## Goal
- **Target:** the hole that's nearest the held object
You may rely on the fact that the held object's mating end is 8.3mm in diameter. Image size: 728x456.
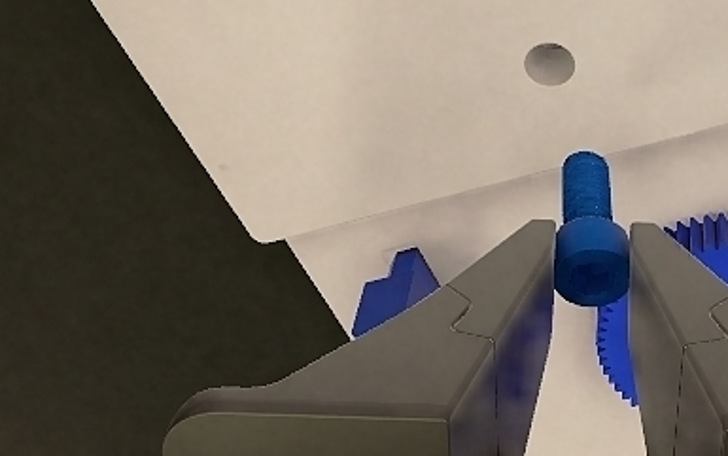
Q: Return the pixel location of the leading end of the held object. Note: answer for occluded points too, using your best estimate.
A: (585, 169)
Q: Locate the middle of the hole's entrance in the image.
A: (549, 65)
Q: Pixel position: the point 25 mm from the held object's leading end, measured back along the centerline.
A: (591, 265)
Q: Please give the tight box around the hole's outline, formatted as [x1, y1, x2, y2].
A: [525, 44, 574, 86]
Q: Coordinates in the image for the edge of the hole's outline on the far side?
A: (547, 86)
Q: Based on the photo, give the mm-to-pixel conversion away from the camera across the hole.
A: 4.6
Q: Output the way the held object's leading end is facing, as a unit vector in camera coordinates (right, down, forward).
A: [-0.03, -0.61, 0.79]
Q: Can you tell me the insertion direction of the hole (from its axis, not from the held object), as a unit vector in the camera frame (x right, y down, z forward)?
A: [0.04, -0.61, 0.79]
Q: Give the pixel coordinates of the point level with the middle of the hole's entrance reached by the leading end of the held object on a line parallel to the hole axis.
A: (590, 101)
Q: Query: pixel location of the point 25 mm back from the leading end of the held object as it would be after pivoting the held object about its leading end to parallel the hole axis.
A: (579, 265)
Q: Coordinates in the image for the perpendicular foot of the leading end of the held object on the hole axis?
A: (541, 131)
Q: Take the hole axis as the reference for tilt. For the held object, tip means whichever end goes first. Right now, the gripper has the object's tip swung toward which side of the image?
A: Left
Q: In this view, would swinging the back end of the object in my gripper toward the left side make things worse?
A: No
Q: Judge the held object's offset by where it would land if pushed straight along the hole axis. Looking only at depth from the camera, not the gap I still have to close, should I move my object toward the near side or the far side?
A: Toward the near side.
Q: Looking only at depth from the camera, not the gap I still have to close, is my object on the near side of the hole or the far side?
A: It's on the far side.
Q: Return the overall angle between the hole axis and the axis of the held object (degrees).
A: 4°
